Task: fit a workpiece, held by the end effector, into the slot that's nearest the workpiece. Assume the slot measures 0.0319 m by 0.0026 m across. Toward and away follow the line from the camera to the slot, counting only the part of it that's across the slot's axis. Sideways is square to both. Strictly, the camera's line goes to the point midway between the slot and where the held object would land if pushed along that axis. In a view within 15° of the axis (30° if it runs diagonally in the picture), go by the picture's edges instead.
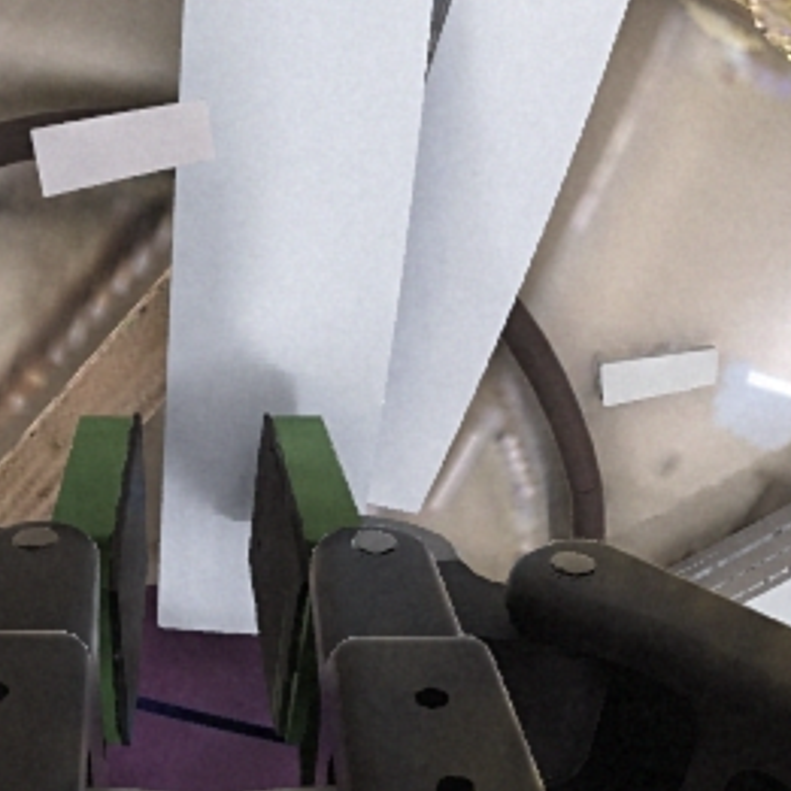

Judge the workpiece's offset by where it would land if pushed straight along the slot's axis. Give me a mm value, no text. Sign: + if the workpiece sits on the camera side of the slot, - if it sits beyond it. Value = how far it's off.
-14
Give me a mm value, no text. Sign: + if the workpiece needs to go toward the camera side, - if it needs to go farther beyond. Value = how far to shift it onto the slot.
14
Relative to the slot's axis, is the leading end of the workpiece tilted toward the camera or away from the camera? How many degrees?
6.1° toward
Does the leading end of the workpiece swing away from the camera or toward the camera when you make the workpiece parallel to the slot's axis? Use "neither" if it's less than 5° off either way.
Away
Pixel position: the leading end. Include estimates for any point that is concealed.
(250, 632)
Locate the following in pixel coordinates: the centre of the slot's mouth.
(225, 724)
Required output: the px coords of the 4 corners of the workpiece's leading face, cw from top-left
(157, 624), (341, 632), (342, 639), (157, 631)
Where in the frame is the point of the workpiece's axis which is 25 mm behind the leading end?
(262, 501)
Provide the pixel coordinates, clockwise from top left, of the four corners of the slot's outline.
(129, 694), (319, 738), (319, 750), (127, 706)
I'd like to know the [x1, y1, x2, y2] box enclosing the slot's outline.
[127, 694, 319, 750]
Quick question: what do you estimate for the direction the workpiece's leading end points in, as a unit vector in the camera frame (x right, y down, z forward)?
[-0.05, 0.95, 0.31]
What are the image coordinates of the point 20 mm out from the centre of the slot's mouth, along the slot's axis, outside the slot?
(264, 645)
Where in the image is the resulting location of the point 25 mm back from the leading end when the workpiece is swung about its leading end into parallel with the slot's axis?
(300, 523)
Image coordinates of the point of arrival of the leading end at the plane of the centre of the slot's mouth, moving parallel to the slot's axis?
(236, 661)
